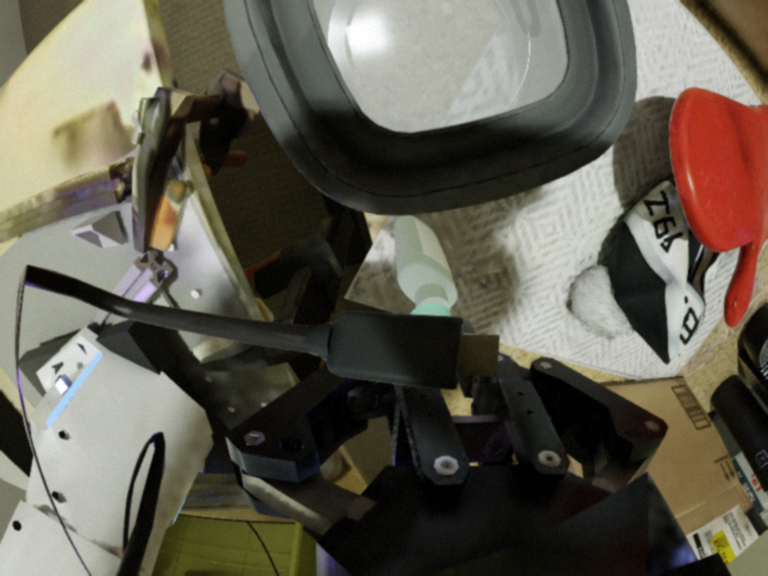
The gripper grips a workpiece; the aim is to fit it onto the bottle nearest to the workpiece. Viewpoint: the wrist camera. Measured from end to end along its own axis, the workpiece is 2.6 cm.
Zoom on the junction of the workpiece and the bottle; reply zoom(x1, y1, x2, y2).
zoom(370, 250, 470, 350)
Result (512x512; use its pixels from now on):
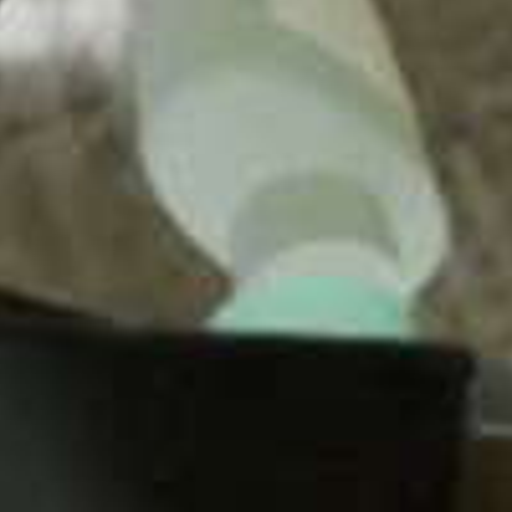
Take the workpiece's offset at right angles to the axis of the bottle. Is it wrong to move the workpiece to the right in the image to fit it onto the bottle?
No
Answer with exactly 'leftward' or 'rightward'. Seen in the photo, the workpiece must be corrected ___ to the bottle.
rightward
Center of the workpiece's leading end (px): (307, 357)
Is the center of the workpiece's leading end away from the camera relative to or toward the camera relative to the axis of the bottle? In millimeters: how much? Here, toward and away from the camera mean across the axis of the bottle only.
2.0 mm away
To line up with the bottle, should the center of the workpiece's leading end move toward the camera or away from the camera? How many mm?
2.0 mm toward
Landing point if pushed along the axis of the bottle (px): (302, 333)
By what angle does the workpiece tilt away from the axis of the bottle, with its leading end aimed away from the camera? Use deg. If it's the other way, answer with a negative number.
-3
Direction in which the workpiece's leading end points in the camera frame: [-0.01, -0.57, 0.82]
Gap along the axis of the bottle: 4.2 mm
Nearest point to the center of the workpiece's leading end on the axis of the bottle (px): (330, 336)
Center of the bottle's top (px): (324, 312)
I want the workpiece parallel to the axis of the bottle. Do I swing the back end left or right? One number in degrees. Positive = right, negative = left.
1
